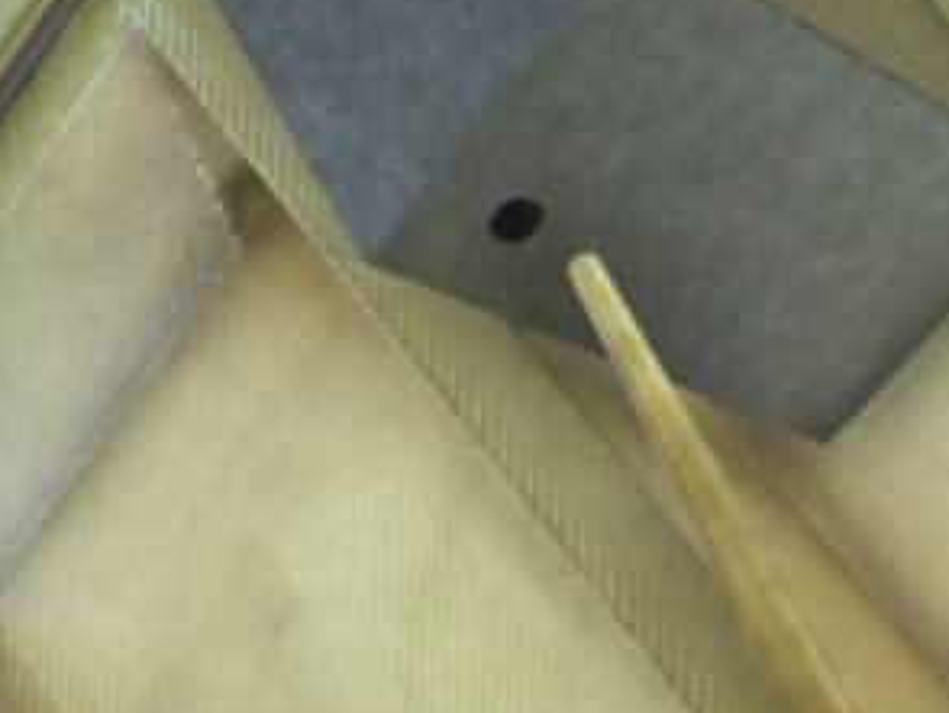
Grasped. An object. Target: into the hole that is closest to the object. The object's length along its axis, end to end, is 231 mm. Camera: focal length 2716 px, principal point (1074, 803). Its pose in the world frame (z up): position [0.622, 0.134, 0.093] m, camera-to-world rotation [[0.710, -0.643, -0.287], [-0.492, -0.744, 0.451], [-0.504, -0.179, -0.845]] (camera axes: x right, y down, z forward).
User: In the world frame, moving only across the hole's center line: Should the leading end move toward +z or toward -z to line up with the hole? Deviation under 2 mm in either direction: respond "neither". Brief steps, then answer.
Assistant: Move to the right ≈ -3.1 mm, along [0.93, 0.00, -0.38]
Move further from the camera ≈ 1.4 mm, along [-0.38, 0.00, -0.93]
z: -3.1 × -0.38 + 1.4 × -0.93 = -0.1 mm
So: neither
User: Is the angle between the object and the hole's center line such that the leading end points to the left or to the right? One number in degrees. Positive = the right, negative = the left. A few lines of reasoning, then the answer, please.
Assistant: Leading end at (583, 265)
30 mm back along its center line: (710, 502)
If it were straight, that would be at (726, 492)
The difference has a component of 18.8 px to the left
At about 11.57 px/mm, that's 18.8 / 11.57 = 1.6 mm
Its back end leans asin(1.6 / 30) = 3° that way, so its leading end points to the right
So: 3
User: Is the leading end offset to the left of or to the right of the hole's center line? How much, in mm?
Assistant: right, 3.1 mm
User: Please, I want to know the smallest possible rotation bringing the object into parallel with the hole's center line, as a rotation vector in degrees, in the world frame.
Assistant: [1, 0, 3]
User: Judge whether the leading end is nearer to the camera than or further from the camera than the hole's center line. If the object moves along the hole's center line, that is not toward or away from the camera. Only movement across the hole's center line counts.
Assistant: nearer
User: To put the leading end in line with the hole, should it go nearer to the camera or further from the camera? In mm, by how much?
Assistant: further, 1.4 mm
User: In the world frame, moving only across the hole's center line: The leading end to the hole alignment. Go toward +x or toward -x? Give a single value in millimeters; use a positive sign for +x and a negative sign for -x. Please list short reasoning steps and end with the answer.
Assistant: Move to the right ≈ -3.1 mm, along [0.93, 0.00, -0.38]
Move further from the camera ≈ 1.4 mm, along [-0.38, 0.00, -0.93]
x: -3.1 × 0.93 + 1.4 × -0.38 = -3.4 mm
So: -3.4
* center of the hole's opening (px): (516, 220)
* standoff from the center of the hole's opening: 10.1 mm
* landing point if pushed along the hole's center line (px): (539, 194)
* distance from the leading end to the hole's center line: 3.4 mm
